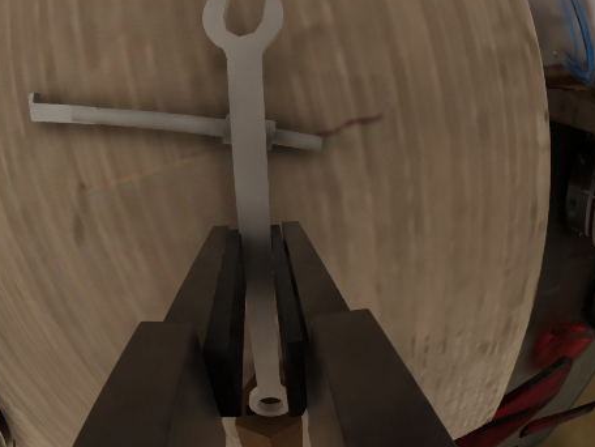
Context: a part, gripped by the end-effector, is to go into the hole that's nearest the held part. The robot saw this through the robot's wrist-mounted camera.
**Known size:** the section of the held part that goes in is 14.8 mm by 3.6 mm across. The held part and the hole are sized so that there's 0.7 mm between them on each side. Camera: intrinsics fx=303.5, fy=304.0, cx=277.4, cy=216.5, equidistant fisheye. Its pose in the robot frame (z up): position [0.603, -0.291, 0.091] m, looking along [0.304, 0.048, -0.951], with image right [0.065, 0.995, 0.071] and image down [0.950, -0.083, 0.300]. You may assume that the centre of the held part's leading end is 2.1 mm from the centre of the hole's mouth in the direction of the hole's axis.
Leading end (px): (272, 412)
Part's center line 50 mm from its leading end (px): (260, 303)
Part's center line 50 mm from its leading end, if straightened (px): (257, 302)
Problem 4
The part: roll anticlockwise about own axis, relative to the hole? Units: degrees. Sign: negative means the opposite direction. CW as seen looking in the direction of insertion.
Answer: -4
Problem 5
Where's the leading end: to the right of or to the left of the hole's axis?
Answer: Right
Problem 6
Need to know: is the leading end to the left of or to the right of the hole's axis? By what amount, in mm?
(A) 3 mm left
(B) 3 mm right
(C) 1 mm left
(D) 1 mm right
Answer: D
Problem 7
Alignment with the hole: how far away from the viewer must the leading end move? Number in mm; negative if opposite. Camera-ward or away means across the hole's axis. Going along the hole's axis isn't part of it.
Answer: 4
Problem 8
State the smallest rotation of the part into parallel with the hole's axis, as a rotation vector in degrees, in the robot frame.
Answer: [0, -1, 1]
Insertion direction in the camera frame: [0.07, 0.95, 0.30]
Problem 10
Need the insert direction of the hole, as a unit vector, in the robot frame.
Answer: [1.00, 0.00, 0.00]
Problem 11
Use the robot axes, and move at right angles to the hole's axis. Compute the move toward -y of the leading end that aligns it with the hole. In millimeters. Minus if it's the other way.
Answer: 2
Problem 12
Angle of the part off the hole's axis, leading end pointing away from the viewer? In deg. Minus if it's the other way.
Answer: 1
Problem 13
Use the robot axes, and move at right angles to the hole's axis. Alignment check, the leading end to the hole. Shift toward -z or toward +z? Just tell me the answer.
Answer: -z
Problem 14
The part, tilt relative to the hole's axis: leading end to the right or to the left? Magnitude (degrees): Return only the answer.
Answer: Left, 1°
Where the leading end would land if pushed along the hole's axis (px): (272, 415)
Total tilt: 1°
